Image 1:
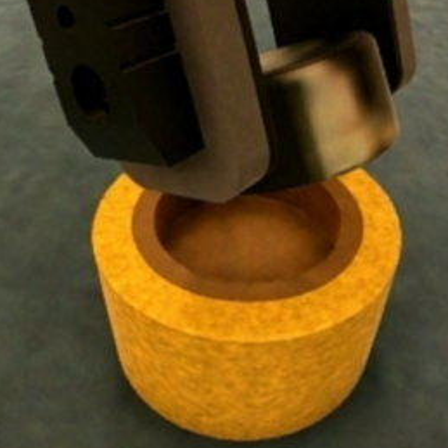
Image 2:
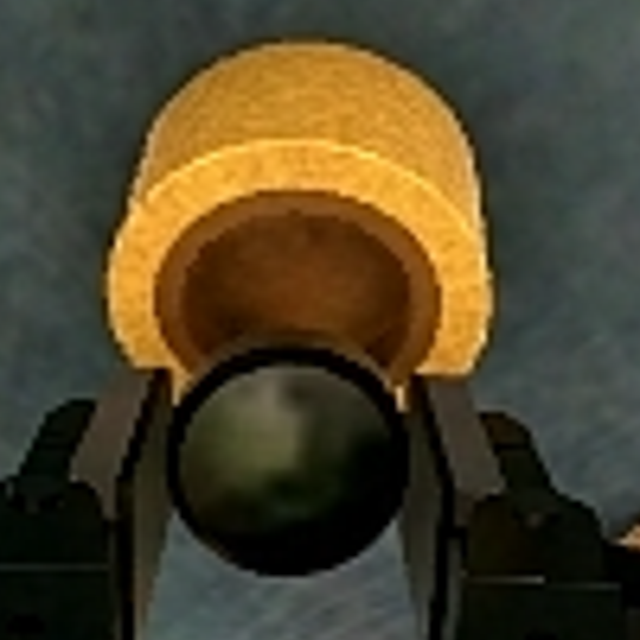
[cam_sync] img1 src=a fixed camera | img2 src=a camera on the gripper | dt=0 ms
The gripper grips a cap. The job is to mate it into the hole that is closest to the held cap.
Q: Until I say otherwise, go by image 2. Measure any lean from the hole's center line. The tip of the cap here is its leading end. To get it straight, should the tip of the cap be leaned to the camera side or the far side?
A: Lean it 27° to the camera side.
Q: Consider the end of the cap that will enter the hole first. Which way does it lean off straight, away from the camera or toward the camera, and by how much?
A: Away from the camera, 27°
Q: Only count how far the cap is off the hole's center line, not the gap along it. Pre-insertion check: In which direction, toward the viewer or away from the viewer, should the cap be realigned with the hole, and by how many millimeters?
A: Toward the viewer, 9.1 mm
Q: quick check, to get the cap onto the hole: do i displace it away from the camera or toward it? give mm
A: toward the camera, 9.1 mm
